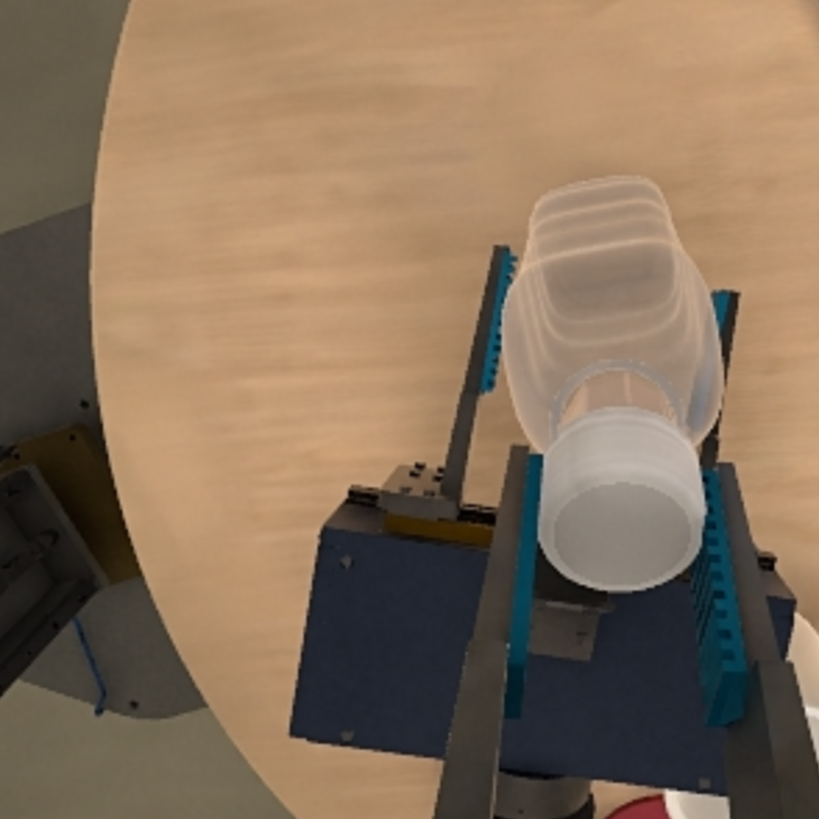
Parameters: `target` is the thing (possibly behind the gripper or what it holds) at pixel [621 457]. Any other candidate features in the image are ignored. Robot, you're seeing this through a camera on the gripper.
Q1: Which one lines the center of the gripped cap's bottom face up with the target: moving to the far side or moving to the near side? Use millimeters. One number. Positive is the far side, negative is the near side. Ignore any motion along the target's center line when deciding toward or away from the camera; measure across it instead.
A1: +3

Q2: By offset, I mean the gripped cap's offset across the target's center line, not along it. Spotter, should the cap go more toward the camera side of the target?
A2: No

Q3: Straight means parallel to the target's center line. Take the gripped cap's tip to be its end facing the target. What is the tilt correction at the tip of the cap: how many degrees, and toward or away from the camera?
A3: 11° away from the camera

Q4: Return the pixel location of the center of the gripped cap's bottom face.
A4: (619, 464)

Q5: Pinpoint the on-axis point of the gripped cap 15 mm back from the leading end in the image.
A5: (621, 512)

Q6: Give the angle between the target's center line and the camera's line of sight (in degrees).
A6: 26

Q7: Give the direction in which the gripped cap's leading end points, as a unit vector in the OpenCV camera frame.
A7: [-0.02, -0.53, 0.85]

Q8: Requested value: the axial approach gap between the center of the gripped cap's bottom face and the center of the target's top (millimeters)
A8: 10

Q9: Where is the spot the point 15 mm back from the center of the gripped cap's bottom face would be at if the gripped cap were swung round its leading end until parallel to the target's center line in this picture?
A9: (621, 499)

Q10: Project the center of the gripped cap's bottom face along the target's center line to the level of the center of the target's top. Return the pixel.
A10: (618, 444)

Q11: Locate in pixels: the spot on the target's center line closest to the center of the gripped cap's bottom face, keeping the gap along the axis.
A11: (622, 479)
